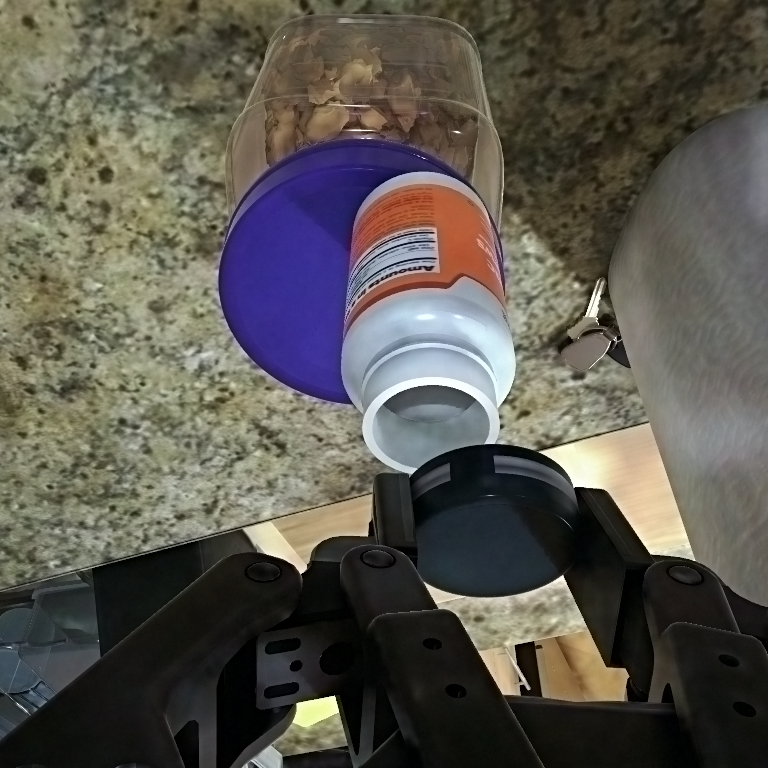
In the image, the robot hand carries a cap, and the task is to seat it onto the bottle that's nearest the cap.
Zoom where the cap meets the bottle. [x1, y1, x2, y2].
[150, 170, 580, 600]
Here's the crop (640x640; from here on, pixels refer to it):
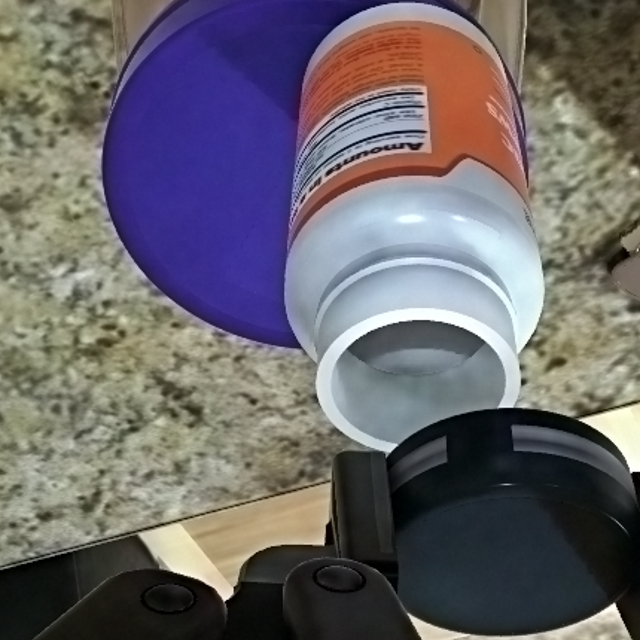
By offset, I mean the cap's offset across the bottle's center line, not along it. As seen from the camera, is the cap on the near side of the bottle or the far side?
near
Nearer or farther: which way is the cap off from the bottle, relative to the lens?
Nearer
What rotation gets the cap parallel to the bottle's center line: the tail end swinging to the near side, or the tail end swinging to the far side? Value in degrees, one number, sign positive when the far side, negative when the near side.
-3
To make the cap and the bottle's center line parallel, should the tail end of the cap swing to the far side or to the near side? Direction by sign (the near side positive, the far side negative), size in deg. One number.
3
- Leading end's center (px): (500, 491)
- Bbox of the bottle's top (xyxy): [315, 307, 521, 455]
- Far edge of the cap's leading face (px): (503, 564)
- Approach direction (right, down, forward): [0.02, -0.65, 0.76]
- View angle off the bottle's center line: 44 degrees
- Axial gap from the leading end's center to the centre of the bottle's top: 0.0312 m
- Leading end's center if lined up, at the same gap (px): (424, 525)
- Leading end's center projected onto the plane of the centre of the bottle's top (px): (485, 351)
